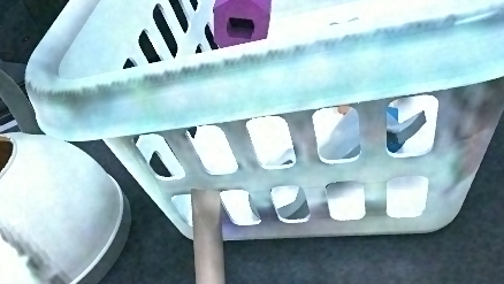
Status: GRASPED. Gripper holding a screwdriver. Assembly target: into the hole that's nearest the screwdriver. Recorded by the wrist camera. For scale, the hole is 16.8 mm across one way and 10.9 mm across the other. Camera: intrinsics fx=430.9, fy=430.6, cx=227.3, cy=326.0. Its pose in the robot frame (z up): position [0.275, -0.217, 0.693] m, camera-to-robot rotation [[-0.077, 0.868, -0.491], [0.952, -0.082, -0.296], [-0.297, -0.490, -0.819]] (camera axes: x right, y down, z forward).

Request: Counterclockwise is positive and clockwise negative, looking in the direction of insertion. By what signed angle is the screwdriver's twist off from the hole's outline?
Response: -12°
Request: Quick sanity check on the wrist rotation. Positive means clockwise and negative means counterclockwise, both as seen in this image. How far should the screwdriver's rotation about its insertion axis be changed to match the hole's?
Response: -12°
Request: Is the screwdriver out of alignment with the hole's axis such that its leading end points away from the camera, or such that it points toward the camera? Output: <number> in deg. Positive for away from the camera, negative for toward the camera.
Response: -5
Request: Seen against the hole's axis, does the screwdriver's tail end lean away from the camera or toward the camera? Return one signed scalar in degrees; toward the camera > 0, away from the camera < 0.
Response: -5
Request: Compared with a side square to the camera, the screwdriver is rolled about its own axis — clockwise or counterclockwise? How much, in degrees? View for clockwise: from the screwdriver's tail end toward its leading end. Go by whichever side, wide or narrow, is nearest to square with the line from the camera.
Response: Clockwise, 12°
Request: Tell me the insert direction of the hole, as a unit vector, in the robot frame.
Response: [-1.00, 0.06, 0.00]
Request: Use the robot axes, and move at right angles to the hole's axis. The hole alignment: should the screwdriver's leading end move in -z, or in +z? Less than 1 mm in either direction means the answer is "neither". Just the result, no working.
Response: neither
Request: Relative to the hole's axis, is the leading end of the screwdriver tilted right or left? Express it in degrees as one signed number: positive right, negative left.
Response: -13
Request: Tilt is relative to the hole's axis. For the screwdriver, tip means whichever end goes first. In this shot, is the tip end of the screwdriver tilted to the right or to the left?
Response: It's tilted to the left.
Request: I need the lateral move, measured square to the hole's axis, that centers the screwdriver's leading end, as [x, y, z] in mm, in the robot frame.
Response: [0.0, -0.4, 0.1]
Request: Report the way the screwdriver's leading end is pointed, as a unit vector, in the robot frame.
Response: [-0.98, -0.09, 0.18]
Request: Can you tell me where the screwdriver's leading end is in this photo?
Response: [205, 191]
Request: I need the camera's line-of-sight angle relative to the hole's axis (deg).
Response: 27°
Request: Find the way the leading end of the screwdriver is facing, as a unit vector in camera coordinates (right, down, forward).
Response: [-0.07, -0.93, 0.36]
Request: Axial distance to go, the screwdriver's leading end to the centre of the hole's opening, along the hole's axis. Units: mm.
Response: 134.7 mm
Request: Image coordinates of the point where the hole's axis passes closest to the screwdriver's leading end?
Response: [204, 191]
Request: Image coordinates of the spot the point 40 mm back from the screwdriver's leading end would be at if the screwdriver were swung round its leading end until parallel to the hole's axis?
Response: [189, 262]
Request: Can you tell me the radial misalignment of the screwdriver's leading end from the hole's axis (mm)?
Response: 0.4 mm
